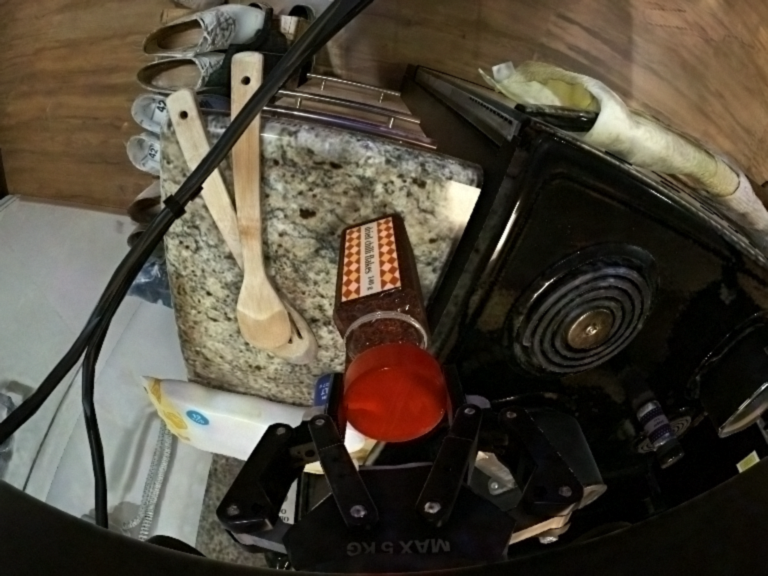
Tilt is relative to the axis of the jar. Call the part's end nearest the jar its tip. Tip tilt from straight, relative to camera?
16° away from the camera.

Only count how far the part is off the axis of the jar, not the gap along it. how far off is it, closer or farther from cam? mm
closer, 2.2 mm

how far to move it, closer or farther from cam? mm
farther, 2.2 mm

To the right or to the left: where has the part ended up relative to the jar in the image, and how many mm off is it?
To the right, 3.4 mm

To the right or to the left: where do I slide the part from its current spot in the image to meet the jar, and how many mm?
To the left, 3.4 mm
